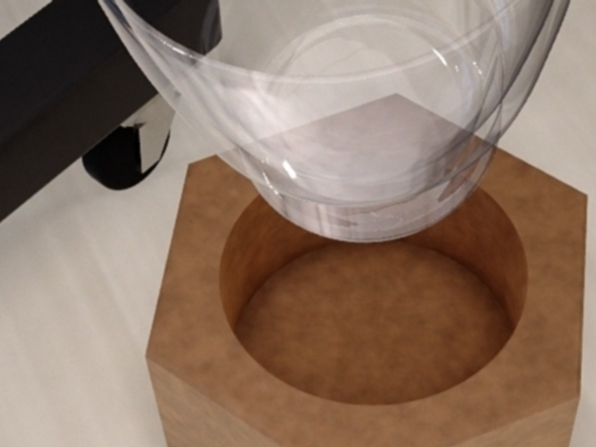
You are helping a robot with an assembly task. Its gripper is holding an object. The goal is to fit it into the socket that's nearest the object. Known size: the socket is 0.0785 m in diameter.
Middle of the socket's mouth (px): (372, 271)
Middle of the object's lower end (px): (368, 124)
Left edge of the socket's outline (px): (219, 273)
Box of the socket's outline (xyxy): [220, 153, 528, 404]
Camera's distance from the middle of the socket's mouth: 37.6 cm
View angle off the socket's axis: 35°
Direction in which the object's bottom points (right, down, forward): [0.11, 0.33, 0.94]
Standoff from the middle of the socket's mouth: 41 mm
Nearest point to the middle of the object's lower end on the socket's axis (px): (372, 167)
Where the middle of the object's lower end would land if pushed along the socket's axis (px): (369, 230)

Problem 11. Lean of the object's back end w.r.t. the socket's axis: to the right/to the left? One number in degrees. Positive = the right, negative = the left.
-4

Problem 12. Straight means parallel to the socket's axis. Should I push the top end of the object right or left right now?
Right

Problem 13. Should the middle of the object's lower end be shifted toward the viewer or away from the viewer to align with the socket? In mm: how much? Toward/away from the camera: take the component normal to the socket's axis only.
13 mm toward

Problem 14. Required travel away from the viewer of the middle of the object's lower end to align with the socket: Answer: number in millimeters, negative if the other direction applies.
-13

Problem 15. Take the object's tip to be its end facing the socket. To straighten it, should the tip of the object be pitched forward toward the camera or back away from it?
The tip should be pitched forward toward the camera.

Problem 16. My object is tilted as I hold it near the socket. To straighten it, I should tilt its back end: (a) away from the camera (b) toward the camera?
a

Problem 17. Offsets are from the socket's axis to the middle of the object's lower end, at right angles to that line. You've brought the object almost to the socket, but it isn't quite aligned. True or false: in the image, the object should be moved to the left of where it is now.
False

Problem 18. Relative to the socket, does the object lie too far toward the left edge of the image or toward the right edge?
It lies too far toward the left edge.
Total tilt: 14°
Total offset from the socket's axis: 13 mm
